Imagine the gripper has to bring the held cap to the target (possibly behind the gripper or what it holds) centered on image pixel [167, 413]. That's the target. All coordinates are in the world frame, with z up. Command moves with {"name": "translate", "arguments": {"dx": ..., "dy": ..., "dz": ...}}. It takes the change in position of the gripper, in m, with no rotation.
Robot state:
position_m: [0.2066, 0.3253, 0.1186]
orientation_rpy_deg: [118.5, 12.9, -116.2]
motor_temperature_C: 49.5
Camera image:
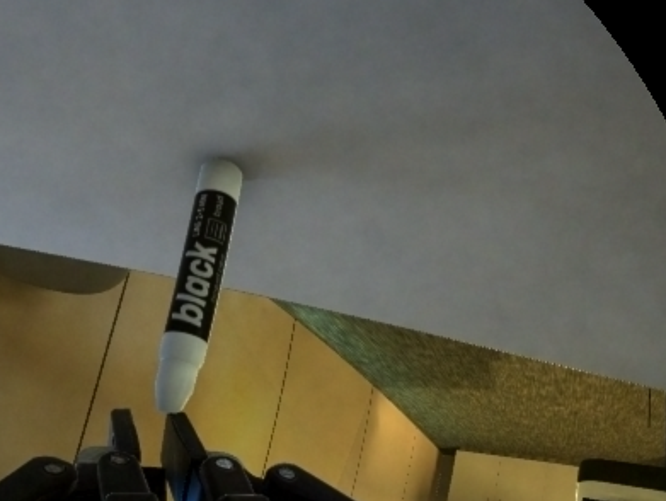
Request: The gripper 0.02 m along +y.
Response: {"name": "translate", "arguments": {"dx": 0.0000, "dy": 0.0200, "dz": 0.0000}}
